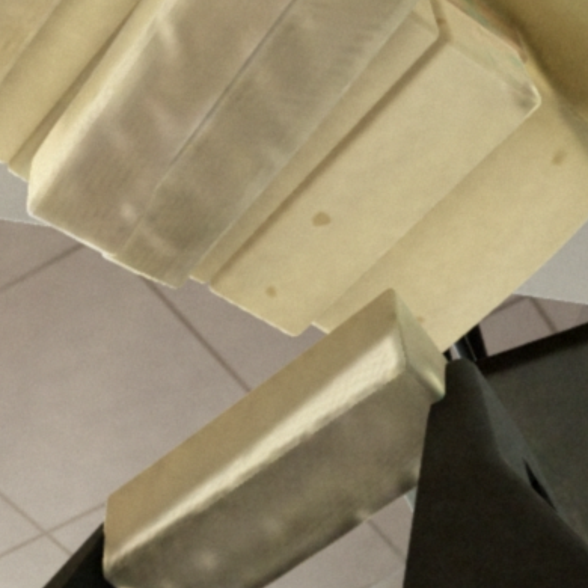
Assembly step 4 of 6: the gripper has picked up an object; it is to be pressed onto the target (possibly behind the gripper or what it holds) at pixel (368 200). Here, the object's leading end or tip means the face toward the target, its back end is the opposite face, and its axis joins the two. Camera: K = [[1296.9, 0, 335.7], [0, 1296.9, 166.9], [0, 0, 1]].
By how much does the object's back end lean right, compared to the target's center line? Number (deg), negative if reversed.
-1
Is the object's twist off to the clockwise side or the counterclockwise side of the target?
clockwise
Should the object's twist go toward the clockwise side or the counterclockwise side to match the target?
counterclockwise
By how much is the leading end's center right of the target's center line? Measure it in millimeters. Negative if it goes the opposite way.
-15
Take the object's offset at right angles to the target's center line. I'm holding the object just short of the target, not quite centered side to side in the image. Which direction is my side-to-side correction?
Rightward.
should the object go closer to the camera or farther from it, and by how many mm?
closer to the camera, 20 mm
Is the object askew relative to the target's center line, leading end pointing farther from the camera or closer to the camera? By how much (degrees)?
closer, 1°
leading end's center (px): [277, 435]
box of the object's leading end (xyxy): [109, 290, 451, 559]
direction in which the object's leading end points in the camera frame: [-0.07, -0.58, 0.81]
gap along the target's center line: 19 mm
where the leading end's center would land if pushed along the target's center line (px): [271, 333]
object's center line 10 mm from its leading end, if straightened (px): [281, 498]
